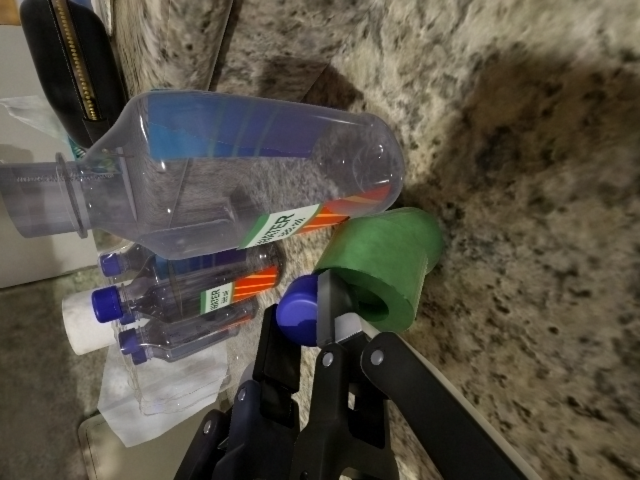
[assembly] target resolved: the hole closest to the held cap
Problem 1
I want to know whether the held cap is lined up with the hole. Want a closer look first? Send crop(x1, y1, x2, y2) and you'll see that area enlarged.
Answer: crop(190, 160, 400, 370)
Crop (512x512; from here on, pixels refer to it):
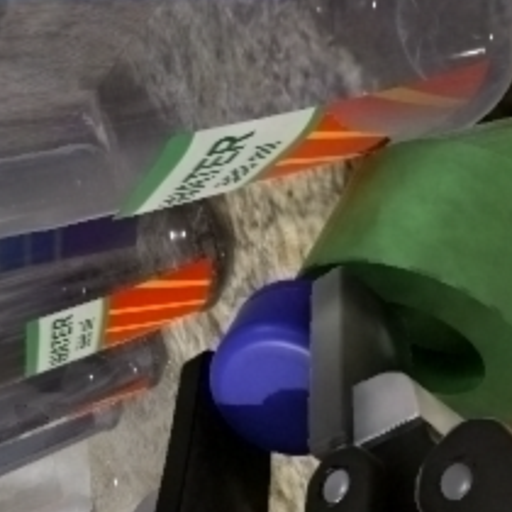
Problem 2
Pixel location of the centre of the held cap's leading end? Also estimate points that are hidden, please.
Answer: (305, 343)
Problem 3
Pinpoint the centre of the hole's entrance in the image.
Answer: (408, 349)
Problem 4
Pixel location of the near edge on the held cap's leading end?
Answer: (326, 283)
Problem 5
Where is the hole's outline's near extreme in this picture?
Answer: (429, 314)
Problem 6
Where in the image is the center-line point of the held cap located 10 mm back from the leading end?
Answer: (292, 371)
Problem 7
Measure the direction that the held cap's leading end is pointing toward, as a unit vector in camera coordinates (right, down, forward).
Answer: [0.23, -0.36, 0.91]
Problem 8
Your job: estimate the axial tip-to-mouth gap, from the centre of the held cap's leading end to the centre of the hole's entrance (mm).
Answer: 9.5
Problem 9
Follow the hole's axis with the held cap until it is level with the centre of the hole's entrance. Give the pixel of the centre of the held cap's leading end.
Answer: (323, 307)
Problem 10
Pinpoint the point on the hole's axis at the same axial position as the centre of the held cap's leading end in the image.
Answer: (393, 387)
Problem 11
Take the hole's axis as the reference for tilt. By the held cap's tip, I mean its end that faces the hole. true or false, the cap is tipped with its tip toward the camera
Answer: false
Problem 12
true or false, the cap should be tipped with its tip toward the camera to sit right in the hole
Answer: true
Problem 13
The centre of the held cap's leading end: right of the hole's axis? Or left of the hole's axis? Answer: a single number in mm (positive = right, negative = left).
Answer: -20.5
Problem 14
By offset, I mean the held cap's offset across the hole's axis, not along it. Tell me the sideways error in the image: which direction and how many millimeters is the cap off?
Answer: Left, 20.5 mm
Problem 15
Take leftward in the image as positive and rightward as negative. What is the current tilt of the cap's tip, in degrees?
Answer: 4°
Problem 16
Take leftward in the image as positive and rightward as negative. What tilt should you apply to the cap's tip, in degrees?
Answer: -4°
